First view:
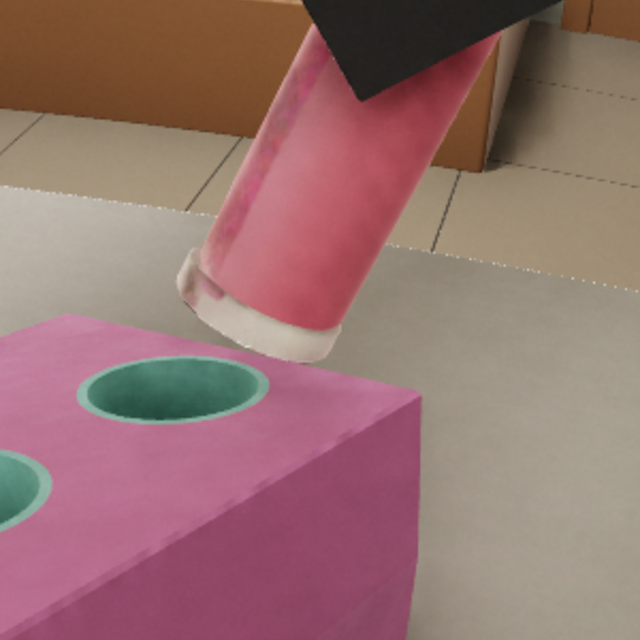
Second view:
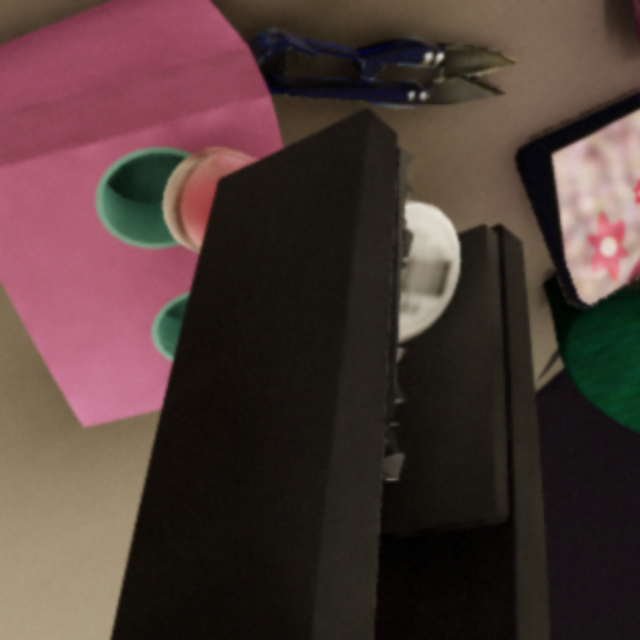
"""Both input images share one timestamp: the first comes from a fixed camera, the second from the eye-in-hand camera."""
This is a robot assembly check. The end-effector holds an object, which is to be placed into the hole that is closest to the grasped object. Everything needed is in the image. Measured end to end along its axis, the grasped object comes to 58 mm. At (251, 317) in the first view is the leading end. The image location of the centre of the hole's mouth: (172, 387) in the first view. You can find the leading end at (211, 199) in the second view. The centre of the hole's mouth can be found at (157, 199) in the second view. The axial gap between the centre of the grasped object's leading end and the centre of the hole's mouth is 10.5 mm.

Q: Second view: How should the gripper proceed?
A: Swing the object's rear end 22° left and 16° away from the camera, pivoting on its leading end. Shift the object 10.6 mm left and 4.7 mm away from the camera. Then slide it straight in.
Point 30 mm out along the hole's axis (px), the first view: (159, 160)
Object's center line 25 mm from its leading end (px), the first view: (342, 140)
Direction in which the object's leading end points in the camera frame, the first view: [-0.45, 0.80, 0.39]
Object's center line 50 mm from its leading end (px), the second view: (374, 263)
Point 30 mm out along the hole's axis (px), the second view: (173, 291)
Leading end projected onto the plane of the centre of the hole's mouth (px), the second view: (204, 171)
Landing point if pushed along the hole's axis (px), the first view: (254, 395)

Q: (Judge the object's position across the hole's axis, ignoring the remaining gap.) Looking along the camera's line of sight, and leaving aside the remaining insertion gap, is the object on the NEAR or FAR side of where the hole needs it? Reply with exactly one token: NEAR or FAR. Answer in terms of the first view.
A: NEAR

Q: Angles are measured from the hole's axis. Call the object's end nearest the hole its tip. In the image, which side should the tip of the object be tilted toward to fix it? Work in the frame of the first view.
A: Right

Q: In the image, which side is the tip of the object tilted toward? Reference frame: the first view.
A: Left
